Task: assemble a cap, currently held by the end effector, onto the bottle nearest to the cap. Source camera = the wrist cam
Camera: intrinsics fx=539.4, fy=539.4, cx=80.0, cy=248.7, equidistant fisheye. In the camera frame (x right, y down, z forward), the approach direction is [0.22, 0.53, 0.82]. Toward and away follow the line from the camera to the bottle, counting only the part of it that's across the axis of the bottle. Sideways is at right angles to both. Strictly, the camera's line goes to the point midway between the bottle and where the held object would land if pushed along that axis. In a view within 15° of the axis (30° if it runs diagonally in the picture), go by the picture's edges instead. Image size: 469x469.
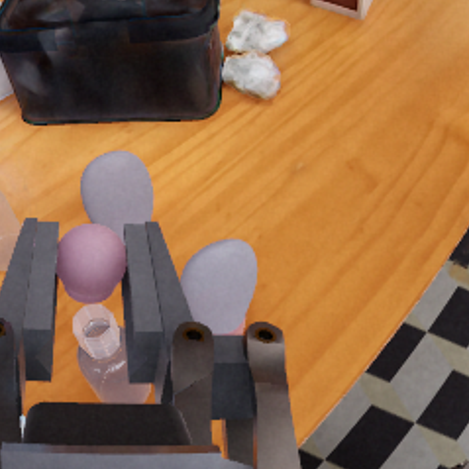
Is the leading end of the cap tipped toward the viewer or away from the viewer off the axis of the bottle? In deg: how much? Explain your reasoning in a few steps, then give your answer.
Leading end at (89, 282)
20 mm back along its center line: (91, 246)
If it were straight, that would be at (76, 254)
The difference has a component of 2.2 px away from the viewer
At about 2.43 px/mm, that's 2.2 / 2.43 = 0.9 mm
Its back end leans asin(0.9 / 20) = 3° that way, so its leading end points toward the viewer
Answer: 3 deg toward
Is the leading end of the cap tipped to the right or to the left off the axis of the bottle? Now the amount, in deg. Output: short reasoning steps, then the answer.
Leading end at (89, 282)
20 mm back along its center line: (91, 246)
If it were straight, that would be at (76, 254)
The difference has a component of 16.7 px to the right
At about 2.97 px/mm, that's 16.7 / 2.97 = 5.6 mm
Its back end leans asin(5.6 / 20) = 16° that way, so its leading end points to the left
Answer: 16 deg left
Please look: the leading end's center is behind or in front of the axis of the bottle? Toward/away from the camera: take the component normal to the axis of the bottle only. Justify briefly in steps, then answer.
Leading end at (89, 282), bottle at (92, 321)
Gap along the axis ≈ 36.6 mm
Pushed straight on, it lands at (107, 324)
Its miss has a component of 8.9 px toward the viewer
Scale that way ≈ 2.08 px/mm
Offset = 8.9 / 2.08 = 4.3 mm
Answer: in front
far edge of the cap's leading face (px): (80, 264)
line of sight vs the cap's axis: 38 deg
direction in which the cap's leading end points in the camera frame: [-0.03, 0.66, 0.75]
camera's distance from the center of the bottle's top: 23.2 cm
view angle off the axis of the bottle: 28 deg
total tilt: 17 deg
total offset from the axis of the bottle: 6.9 mm
